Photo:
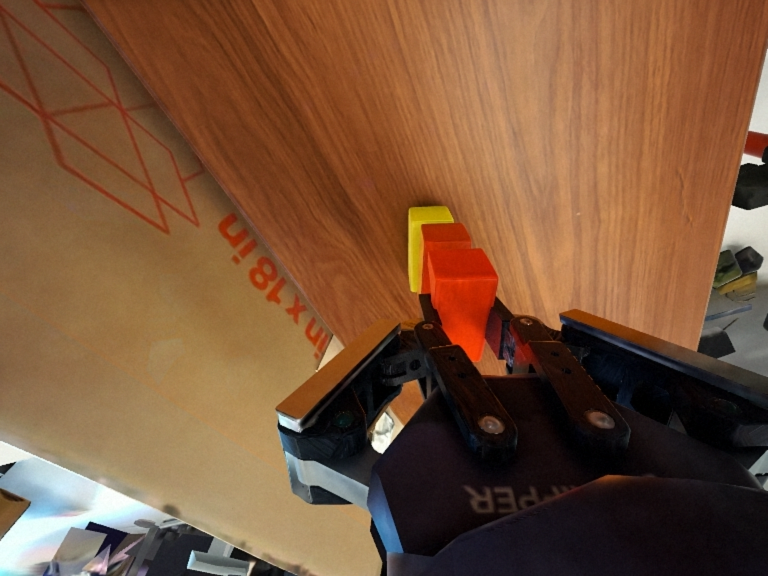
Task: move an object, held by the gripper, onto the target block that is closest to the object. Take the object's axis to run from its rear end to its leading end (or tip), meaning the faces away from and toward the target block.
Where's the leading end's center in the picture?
[450, 292]
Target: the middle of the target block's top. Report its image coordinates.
[443, 282]
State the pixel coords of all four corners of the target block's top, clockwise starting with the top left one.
[423, 241], [472, 239], [460, 317], [419, 317]
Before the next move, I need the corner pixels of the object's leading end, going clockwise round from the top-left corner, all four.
[427, 249], [482, 246], [469, 327], [424, 328]
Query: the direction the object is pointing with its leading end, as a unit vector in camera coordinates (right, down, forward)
[0.00, -0.59, 0.81]
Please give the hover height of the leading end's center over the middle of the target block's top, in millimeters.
16 mm
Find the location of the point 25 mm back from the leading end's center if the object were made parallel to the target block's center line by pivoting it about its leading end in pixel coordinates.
[458, 319]
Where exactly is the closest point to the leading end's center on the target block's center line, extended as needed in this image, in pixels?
[447, 297]
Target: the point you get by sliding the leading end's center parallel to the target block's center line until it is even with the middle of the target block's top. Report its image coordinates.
[446, 277]
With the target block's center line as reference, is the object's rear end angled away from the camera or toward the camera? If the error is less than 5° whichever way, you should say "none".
none
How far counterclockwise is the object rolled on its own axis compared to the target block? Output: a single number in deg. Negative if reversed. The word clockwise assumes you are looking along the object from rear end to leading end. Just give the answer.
1
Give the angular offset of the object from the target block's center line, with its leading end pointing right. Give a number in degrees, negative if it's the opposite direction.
0
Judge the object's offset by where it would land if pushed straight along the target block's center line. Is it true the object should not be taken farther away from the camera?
No
